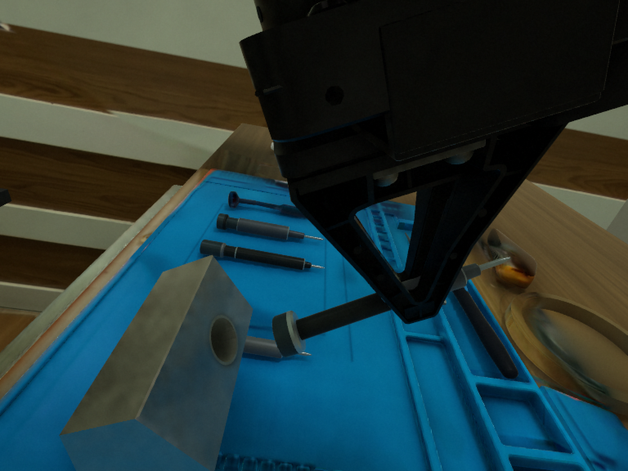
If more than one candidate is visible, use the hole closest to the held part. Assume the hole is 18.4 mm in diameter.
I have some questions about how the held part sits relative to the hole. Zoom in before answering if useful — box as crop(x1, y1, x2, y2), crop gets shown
crop(120, 190, 380, 450)
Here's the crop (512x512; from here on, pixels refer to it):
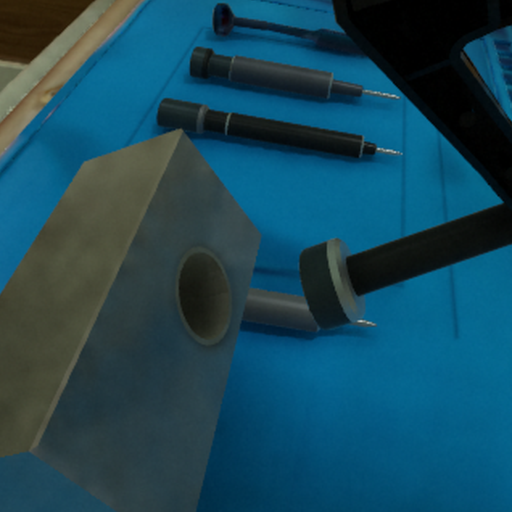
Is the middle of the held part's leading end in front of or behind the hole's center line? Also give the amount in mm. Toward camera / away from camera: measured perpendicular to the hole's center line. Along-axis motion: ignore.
Behind, 1.3 mm
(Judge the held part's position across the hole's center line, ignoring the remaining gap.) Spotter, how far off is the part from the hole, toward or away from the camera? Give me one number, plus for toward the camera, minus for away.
-1.3 mm
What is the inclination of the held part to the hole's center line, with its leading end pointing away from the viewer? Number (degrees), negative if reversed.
-10
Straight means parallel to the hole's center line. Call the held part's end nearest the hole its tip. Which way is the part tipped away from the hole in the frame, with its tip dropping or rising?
dropping
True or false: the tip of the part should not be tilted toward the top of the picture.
False
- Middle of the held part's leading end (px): (312, 290)
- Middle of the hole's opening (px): (205, 294)
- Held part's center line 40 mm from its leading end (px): (494, 227)
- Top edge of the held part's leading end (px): (300, 249)
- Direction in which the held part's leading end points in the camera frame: [-0.94, 0.34, 0.04]
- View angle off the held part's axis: 76°
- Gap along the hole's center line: 24.2 mm
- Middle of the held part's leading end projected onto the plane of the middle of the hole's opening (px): (212, 316)
